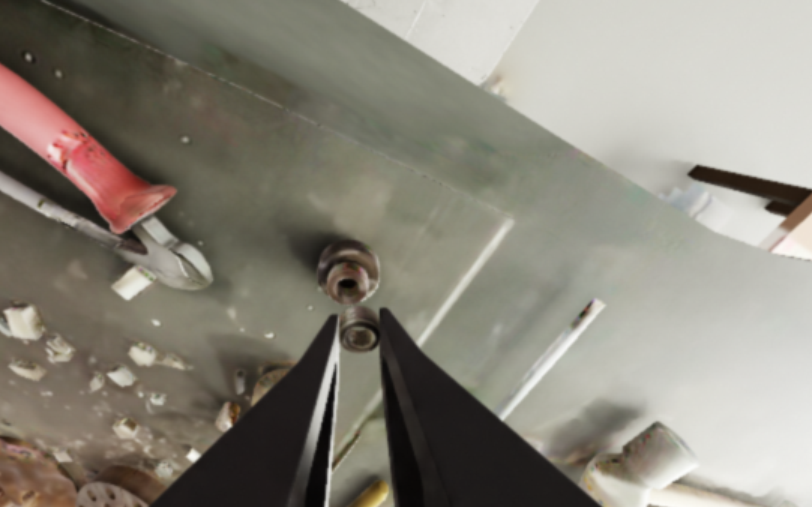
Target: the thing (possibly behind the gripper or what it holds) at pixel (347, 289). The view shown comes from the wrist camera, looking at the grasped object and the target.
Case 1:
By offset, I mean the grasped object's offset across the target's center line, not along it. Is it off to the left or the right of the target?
right
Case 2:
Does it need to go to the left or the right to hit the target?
left
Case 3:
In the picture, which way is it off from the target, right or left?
right
